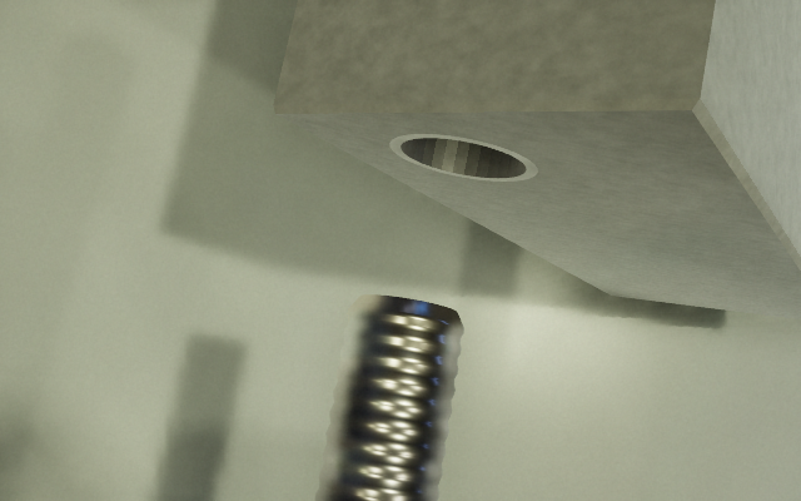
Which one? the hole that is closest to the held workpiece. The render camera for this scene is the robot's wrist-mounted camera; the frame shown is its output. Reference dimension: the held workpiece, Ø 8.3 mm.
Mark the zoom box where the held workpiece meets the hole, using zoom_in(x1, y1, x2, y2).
zoom_in(240, 61, 680, 501)
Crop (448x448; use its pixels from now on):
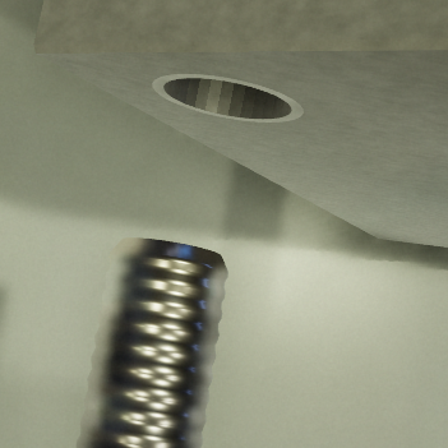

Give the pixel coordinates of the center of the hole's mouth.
[227, 99]

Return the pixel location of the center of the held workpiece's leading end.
[171, 248]

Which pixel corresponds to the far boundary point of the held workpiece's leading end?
[171, 255]

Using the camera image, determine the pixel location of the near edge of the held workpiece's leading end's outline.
[172, 240]

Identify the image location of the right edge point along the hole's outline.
[291, 112]

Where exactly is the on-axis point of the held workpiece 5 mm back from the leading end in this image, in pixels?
[159, 320]

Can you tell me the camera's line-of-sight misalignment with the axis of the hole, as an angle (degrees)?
75

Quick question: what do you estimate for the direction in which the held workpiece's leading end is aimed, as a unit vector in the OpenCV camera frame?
[0.17, -0.97, 0.19]

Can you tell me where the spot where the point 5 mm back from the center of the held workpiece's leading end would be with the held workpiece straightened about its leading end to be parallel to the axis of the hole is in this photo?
[157, 319]

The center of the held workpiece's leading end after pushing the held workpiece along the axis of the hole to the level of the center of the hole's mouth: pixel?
[205, 81]

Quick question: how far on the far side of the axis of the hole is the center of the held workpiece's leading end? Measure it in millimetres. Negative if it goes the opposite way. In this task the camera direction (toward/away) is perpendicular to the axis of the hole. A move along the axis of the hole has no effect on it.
-4.0

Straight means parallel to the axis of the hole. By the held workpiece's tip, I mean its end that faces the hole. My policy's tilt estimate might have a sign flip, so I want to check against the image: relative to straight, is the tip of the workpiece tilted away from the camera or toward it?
The tip is tilted away from the camera.

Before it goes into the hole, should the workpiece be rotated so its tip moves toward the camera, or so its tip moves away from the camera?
It should be rotated so its tip moves toward the camera.
